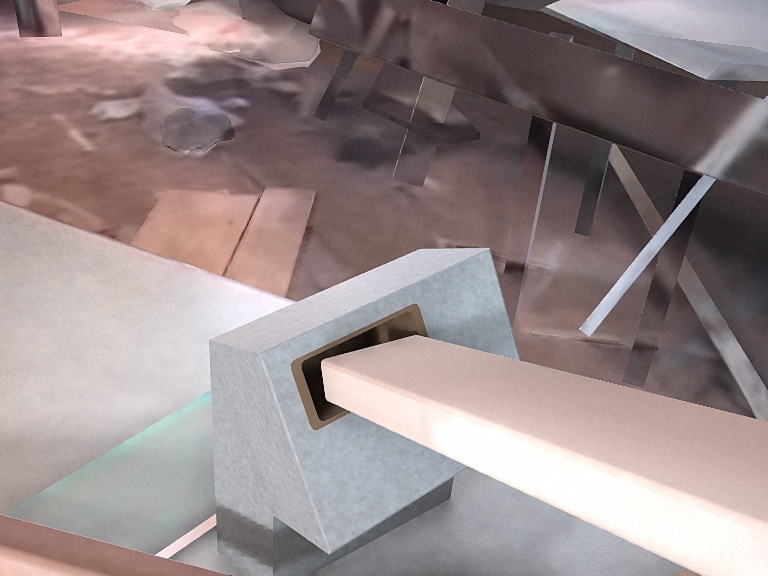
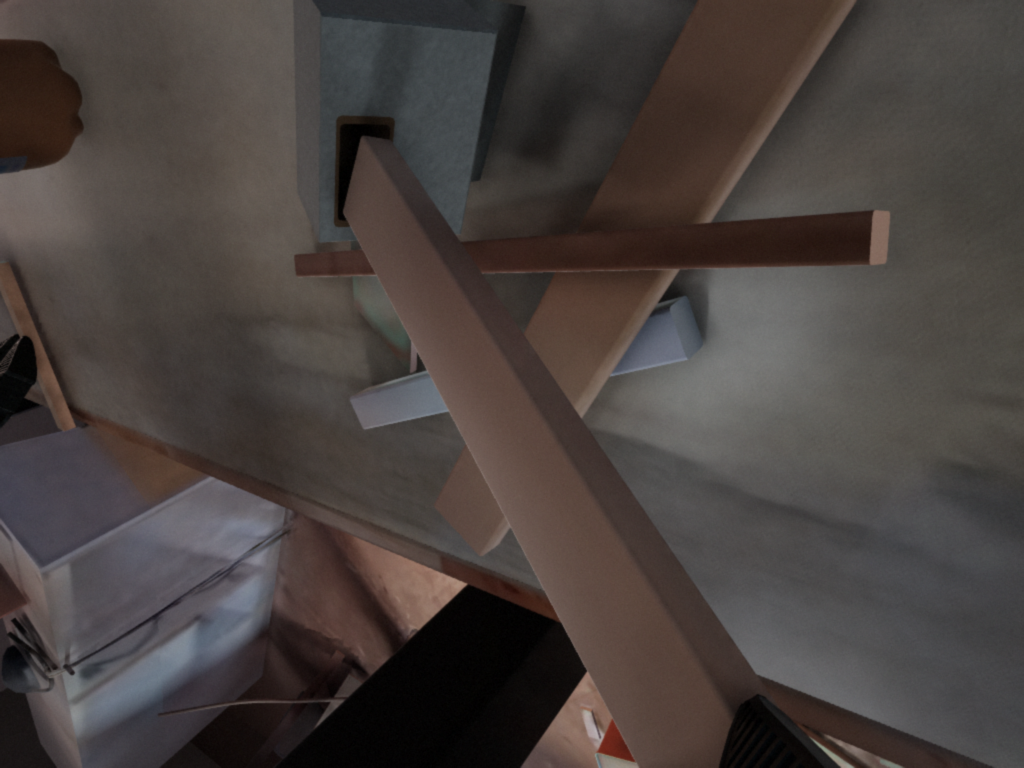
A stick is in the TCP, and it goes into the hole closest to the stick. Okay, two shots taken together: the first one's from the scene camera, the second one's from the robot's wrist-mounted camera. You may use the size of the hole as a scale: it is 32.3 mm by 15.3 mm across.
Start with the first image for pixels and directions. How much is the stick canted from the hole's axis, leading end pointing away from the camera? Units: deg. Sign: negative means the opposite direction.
1

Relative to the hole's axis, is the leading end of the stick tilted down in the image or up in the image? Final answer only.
Up

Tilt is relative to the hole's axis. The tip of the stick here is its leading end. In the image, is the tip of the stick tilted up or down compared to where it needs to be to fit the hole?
up

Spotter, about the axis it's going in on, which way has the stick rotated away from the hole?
Clockwise

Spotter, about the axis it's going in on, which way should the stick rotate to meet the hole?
Counterclockwise

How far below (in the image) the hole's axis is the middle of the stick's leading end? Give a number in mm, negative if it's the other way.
0.2

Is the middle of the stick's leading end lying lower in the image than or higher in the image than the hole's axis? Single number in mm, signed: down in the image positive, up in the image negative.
0.2

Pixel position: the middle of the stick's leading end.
[374, 367]

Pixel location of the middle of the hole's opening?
[367, 364]

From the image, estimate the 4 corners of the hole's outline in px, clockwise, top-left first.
[299, 362], [411, 309], [428, 366], [320, 423]

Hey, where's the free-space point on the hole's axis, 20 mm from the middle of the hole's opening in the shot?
[414, 375]

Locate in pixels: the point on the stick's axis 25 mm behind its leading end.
[433, 387]

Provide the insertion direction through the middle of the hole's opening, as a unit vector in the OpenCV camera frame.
[-0.53, -0.04, 0.85]

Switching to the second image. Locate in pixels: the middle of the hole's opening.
[363, 174]

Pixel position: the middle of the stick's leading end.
[366, 178]

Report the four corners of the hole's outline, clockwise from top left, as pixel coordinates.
[340, 123], [390, 124], [383, 218], [337, 220]

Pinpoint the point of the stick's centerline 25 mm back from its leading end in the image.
[394, 223]

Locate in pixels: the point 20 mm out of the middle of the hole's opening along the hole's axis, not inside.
[382, 207]

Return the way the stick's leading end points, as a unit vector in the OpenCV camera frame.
[-0.45, -0.71, 0.54]

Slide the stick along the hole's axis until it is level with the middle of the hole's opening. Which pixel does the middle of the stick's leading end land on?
[364, 174]

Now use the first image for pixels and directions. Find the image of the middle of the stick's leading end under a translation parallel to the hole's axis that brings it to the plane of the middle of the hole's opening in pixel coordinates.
[368, 365]
